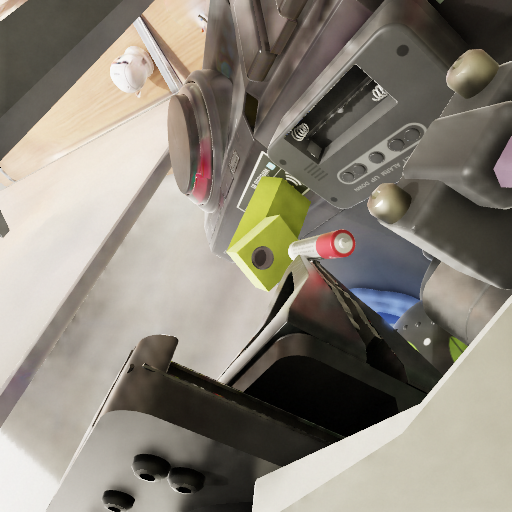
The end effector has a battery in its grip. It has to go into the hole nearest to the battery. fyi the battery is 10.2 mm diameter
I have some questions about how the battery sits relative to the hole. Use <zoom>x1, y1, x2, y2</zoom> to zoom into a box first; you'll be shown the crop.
<zoom>240, 190, 350, 300</zoom>
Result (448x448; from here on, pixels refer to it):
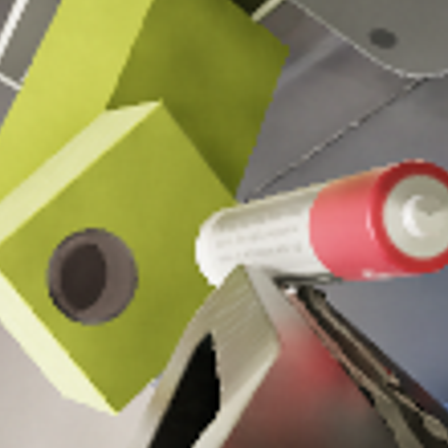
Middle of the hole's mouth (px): (92, 276)
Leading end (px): (235, 250)
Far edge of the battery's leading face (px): (275, 254)
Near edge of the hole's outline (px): (52, 273)
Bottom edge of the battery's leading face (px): (233, 293)
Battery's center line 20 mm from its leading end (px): (308, 237)
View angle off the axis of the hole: 20 degrees
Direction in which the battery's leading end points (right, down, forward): [-0.26, 0.06, 0.96]
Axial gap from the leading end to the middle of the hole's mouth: 27.5 mm
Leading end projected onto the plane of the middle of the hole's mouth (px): (149, 246)
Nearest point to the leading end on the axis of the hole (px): (170, 286)
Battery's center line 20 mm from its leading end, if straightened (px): (317, 255)
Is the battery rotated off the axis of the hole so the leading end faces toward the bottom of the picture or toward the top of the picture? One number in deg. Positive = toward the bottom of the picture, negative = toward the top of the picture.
5
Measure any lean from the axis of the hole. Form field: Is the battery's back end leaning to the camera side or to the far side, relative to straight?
The back end leans 3° to the camera side.
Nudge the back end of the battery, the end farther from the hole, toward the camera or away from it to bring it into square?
Away from it
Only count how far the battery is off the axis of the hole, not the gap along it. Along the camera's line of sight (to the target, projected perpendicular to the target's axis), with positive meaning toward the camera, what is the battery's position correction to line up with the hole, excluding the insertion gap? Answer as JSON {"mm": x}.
{"mm": 7.9}
